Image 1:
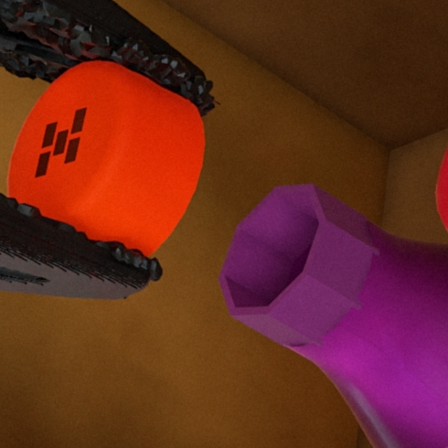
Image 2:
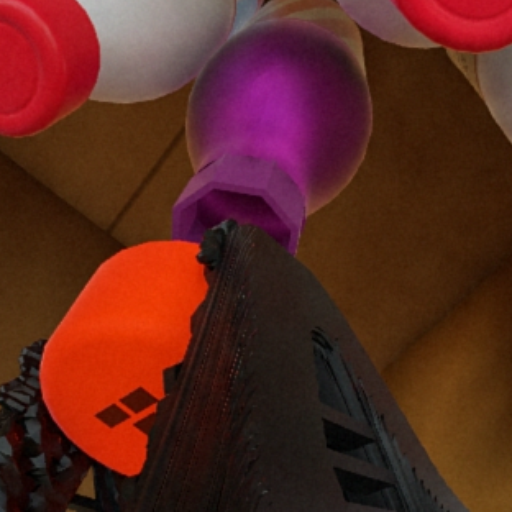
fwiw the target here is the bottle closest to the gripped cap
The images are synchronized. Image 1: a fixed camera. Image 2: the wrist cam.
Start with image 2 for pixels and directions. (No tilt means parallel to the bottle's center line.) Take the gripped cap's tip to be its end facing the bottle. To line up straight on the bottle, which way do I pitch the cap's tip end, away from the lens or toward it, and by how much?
Toward the lens, 4°

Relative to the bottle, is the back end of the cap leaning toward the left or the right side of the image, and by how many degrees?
Toward the right side, 2 degrees

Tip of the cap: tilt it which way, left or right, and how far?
2° to the right

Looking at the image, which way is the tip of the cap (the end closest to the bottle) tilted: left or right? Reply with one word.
left

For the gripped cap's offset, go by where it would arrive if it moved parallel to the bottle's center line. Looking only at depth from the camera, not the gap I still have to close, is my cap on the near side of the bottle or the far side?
It's on the near side.
